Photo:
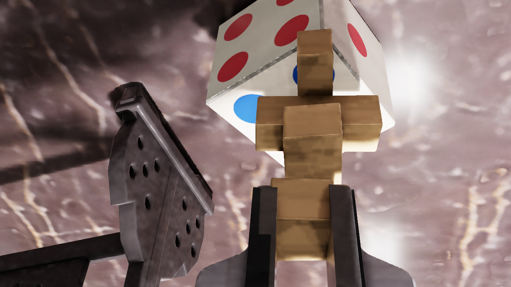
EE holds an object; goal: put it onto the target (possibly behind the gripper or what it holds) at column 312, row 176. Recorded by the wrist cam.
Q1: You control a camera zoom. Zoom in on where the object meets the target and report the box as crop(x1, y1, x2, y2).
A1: crop(190, 30, 430, 270)
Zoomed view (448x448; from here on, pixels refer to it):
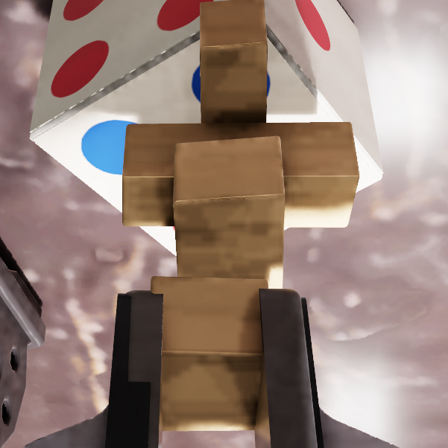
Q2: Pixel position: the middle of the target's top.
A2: (229, 274)
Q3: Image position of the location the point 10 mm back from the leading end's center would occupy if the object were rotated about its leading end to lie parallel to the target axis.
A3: (211, 367)
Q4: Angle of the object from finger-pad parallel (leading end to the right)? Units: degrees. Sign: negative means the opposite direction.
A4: 0
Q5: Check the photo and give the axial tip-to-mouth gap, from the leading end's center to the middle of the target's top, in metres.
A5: 0.0136 m
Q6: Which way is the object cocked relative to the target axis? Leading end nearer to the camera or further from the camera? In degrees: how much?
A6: 0°
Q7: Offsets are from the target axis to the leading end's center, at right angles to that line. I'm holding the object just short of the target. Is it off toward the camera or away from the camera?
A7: It's off toward the camera.
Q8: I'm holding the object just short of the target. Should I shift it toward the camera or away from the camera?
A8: I should shift it away from the camera.
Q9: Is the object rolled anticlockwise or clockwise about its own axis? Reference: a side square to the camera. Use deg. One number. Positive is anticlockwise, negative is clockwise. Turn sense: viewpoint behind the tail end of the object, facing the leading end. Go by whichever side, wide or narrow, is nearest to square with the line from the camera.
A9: 1
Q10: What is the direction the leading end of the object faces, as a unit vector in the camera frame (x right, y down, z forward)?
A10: [0.04, -0.71, 0.71]
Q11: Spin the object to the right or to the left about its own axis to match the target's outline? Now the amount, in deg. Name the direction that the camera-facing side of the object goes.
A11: 0°
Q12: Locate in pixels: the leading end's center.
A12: (210, 316)
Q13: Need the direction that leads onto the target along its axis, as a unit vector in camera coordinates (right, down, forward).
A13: [0.05, -0.70, 0.71]
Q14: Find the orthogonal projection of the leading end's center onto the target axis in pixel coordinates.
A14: (231, 337)
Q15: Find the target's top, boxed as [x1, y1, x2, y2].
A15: [173, 196, 285, 341]
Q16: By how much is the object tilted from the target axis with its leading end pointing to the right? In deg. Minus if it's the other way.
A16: 0
